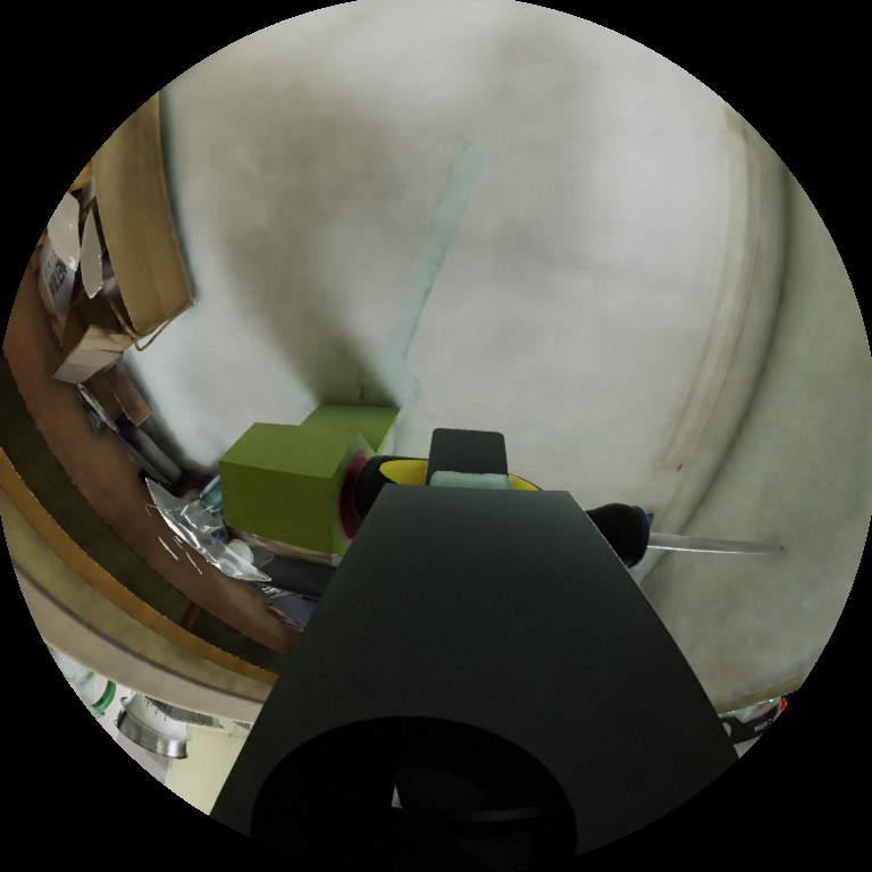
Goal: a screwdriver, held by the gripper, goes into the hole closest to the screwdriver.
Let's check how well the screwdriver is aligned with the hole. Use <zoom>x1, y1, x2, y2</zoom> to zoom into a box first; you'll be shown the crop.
<zoom>260, 390, 440, 570</zoom>
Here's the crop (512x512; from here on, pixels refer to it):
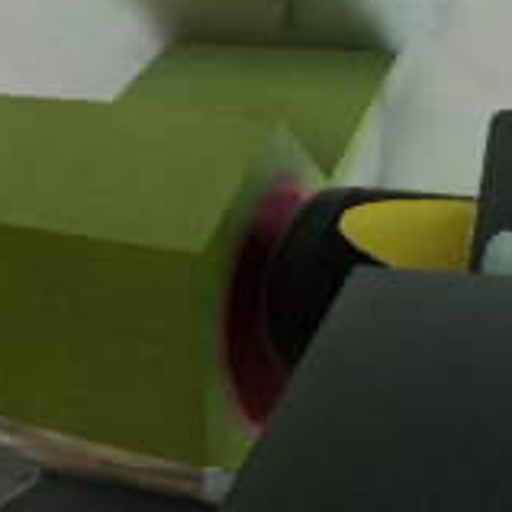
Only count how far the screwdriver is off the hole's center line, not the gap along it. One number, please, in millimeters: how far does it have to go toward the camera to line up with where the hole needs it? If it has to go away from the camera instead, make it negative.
-3.6 mm
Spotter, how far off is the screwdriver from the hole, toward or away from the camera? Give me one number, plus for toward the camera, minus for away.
+3.6 mm
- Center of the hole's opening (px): (278, 309)
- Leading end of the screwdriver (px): (284, 275)
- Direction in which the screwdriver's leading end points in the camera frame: [-0.97, -0.19, 0.15]
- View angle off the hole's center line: 69°
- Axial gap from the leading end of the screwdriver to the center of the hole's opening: 1.6 mm
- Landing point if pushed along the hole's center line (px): (271, 274)
